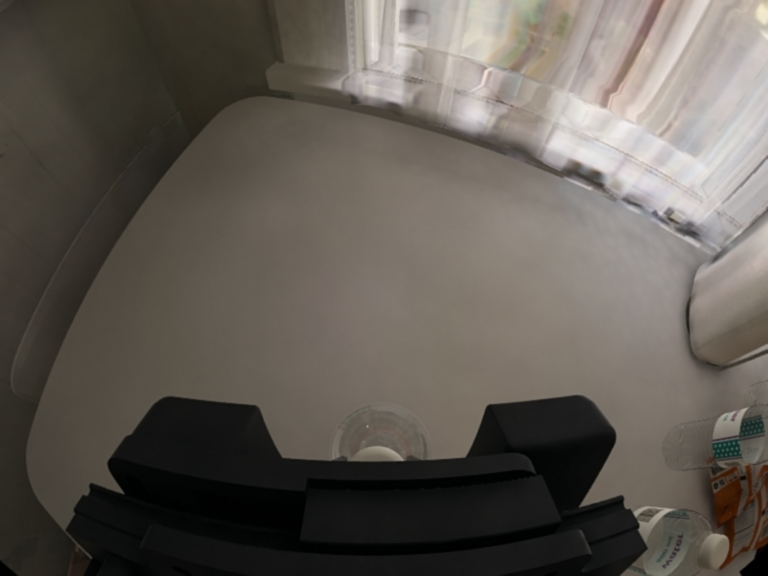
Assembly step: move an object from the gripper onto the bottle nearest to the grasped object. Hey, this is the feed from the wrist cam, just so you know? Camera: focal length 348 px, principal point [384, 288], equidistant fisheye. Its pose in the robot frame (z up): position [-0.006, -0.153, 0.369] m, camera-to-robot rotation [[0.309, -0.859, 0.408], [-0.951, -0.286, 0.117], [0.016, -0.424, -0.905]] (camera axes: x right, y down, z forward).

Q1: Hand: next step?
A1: Shift the object 2 mm to the right and 10 mm toward the top of the picture. Then push it straight on.
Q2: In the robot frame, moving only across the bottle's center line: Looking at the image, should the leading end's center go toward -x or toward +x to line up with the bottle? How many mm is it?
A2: +x, 10 mm
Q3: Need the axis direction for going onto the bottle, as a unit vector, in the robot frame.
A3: [0.00, 0.00, -1.00]
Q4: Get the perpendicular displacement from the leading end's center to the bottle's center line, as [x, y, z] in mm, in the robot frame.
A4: [9.9, 0.8, 0.0]
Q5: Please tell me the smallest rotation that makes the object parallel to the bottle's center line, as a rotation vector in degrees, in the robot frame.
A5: [0, -1, 0]
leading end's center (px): [376, 475]
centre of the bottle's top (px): [381, 455]
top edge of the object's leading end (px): [376, 446]
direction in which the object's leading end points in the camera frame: [-0.02, 0.44, 0.90]
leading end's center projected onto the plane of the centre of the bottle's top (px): [376, 474]
